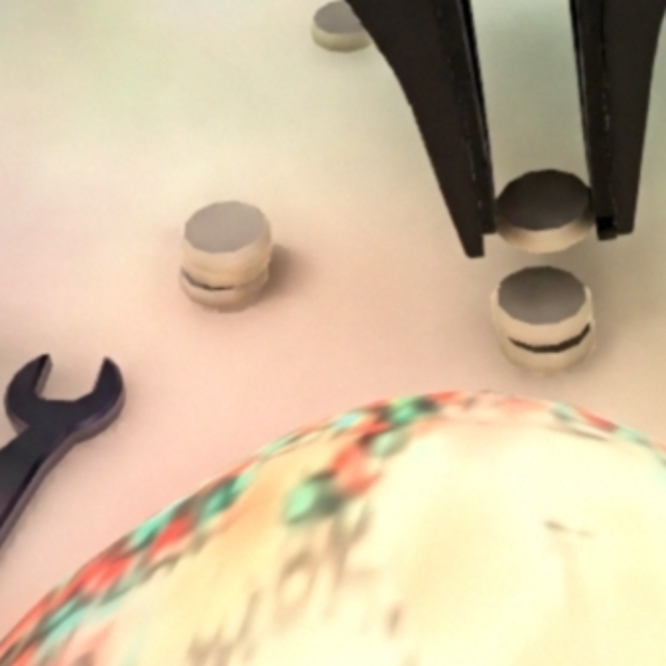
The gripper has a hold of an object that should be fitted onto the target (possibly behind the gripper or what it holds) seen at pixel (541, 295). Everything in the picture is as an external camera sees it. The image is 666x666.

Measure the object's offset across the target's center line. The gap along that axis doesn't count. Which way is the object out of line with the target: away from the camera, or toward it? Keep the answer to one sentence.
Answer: It is out of line away from the camera.
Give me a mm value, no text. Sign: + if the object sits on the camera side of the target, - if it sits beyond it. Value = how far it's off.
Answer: -3.9
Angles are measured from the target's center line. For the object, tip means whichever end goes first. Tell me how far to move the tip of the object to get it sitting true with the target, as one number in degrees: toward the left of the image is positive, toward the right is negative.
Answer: 5°
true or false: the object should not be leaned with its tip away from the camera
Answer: true
